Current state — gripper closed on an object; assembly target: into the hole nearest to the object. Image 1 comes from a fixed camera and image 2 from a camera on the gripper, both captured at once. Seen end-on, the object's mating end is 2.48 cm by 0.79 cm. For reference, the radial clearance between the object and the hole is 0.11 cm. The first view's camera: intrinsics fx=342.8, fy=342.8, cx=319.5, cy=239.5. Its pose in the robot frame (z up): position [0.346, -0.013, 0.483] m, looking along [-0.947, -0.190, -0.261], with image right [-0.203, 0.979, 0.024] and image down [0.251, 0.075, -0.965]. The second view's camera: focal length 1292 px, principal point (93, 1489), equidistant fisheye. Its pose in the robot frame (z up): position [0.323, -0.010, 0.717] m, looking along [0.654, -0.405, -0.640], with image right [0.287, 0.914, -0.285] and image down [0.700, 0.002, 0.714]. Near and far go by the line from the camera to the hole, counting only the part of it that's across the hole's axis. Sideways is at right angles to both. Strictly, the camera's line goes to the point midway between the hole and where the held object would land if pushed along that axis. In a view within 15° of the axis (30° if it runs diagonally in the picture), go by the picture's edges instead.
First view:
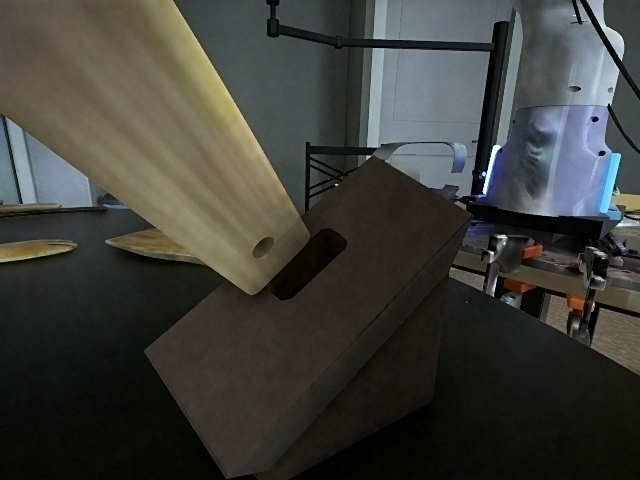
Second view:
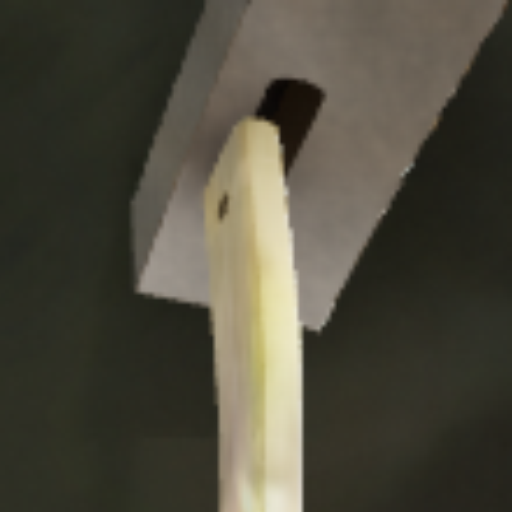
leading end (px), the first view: (278, 261)
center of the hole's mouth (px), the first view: (307, 262)
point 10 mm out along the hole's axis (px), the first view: (301, 245)
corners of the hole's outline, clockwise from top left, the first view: (261, 283), (327, 224), (351, 242), (284, 306)
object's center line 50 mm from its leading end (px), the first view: (173, 154)
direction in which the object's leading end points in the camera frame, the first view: [0.22, 0.39, 0.89]
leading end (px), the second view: (240, 155)
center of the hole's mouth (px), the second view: (277, 133)
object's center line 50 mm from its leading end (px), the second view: (248, 329)
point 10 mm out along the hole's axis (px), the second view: (281, 157)
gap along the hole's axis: 2.6 mm
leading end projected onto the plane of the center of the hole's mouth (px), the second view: (239, 149)
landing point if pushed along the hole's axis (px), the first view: (280, 265)

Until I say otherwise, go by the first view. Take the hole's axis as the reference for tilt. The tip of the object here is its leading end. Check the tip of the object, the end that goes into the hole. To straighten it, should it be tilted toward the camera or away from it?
Toward the camera

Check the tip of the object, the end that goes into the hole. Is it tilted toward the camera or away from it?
Away from it

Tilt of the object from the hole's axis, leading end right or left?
right

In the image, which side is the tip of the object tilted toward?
Right

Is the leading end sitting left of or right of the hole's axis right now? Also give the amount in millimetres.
left, 7.6 mm

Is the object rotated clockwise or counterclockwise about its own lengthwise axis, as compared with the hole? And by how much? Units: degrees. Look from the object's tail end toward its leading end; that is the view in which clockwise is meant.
clockwise, 0.4 deg

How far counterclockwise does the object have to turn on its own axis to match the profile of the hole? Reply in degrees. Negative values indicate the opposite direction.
0.4

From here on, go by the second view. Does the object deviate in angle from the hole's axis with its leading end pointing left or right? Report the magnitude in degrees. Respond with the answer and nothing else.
right, 2.8 deg

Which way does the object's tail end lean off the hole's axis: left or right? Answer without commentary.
left

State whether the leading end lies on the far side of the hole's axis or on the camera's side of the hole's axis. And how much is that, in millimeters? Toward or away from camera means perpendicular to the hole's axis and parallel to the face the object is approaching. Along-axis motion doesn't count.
far side, 3.4 mm

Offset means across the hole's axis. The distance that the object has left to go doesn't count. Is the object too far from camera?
Yes
